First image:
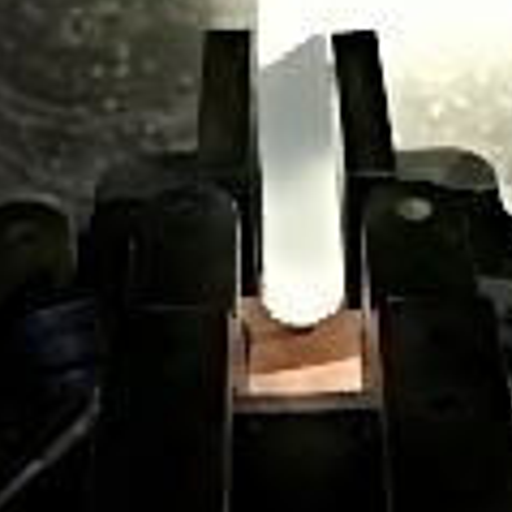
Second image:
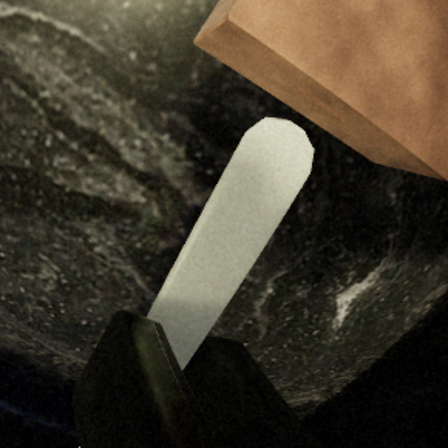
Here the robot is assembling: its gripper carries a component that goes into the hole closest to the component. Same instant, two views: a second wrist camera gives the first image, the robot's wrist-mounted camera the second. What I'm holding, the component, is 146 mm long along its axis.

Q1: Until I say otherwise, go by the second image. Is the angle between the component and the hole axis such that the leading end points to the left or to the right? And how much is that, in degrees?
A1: 0°

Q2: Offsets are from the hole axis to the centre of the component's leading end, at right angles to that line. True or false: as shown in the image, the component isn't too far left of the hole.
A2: False

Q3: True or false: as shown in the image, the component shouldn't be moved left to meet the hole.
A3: True

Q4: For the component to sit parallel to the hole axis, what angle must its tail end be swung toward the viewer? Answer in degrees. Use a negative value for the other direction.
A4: 0

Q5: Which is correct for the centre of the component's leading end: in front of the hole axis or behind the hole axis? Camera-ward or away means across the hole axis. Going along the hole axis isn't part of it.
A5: in front

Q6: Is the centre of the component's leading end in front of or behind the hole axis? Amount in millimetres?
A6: in front, 6 mm
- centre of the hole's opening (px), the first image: (274, 335)
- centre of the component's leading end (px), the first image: (307, 320)
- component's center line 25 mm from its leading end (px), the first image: (298, 205)
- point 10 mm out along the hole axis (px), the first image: (269, 293)
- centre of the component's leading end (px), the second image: (294, 124)
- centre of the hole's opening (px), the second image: (324, 106)
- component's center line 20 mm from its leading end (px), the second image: (233, 236)
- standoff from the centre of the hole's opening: 6 mm
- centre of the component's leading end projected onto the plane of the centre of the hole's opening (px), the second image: (313, 90)
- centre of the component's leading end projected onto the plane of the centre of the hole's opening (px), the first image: (309, 347)

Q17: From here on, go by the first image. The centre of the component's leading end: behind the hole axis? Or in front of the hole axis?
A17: in front

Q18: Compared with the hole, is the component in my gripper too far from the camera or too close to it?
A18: It's too close to the camera.
